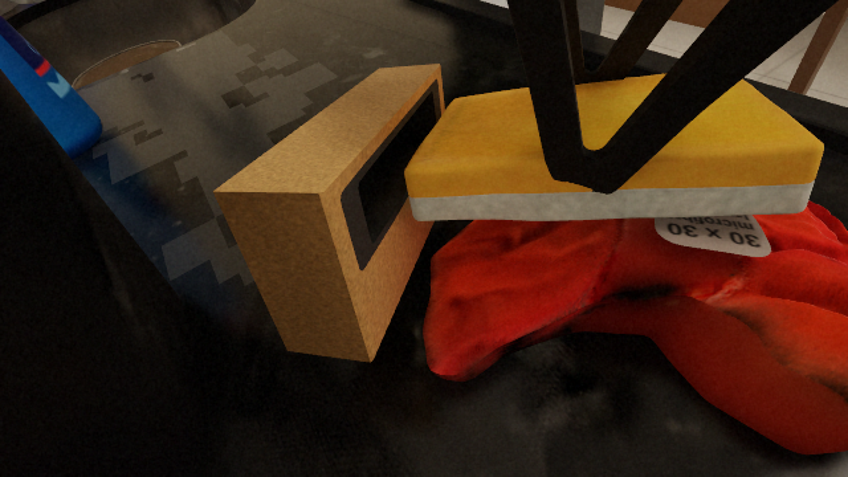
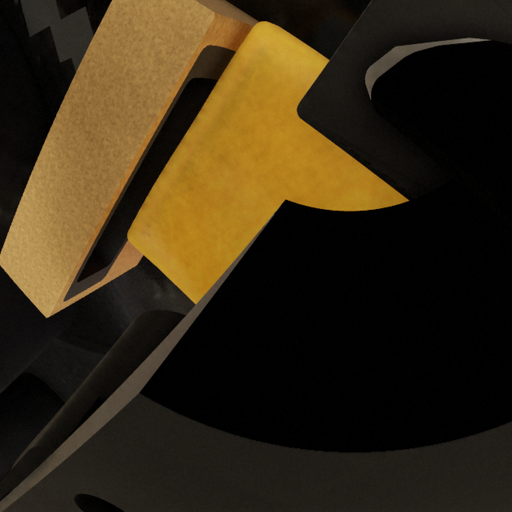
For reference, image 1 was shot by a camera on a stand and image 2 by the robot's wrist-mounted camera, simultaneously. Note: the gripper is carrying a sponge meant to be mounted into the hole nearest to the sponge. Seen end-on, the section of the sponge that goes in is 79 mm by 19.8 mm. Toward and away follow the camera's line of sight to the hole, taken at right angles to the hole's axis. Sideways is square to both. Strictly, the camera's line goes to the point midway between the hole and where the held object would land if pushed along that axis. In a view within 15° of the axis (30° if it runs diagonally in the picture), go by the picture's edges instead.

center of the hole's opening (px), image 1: x=408, y=155
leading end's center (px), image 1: x=434, y=151
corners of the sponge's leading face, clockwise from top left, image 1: x=451, y=98, x=457, y=138, x=411, y=223, x=399, y=170
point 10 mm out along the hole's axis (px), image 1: x=436, y=154
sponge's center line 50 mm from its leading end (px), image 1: x=570, y=140
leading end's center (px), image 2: x=197, y=134
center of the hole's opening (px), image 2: x=142, y=189
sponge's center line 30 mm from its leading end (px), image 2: x=275, y=198
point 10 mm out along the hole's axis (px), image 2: x=166, y=210
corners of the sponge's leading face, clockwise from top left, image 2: x=254, y=17, x=278, y=29, x=155, y=222, x=121, y=234
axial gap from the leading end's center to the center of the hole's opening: 3 mm
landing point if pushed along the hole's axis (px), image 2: x=189, y=128
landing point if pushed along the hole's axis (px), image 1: x=427, y=151
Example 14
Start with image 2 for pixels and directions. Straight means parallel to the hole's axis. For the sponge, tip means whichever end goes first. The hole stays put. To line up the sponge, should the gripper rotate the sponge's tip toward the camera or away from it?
Rotate the tip 3.4° toward the camera.
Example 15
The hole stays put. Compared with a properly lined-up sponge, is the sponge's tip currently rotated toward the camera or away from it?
The tip is rotated 3.4° away from the camera.
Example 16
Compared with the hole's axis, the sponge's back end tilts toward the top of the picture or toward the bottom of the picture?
down
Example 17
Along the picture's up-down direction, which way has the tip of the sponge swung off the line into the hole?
Upward
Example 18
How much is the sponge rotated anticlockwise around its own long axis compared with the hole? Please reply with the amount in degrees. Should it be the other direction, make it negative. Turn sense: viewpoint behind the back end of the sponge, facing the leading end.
-1.3
